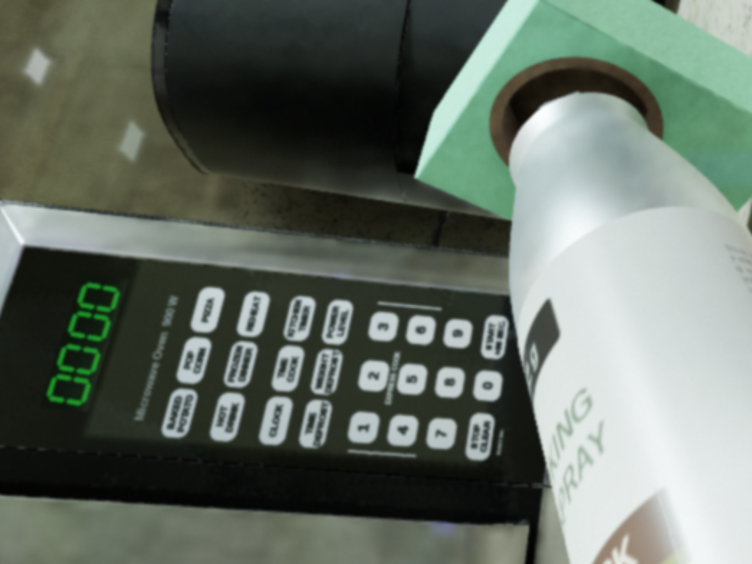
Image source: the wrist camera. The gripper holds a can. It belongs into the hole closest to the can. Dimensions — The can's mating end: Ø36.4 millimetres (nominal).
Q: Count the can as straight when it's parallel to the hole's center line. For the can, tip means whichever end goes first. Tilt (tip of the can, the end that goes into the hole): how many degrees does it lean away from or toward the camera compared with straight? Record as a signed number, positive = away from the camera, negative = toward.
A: 5°

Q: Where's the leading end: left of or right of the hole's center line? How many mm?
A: Left, 1.5 mm

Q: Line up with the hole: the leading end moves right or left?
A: Right

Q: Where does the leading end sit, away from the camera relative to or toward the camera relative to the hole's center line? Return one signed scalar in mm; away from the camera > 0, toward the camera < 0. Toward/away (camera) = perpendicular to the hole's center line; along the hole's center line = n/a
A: -5.3

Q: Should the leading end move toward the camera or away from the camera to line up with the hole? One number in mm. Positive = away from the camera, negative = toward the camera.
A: +5.3

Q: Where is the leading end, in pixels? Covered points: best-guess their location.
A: [571, 133]

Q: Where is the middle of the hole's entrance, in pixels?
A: [576, 129]

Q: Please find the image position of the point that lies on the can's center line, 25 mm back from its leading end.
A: [594, 189]

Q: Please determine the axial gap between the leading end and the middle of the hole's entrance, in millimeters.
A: 8.6 mm

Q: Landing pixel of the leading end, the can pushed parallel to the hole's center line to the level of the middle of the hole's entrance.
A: [572, 113]

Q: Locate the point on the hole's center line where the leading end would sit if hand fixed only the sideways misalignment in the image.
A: [575, 149]
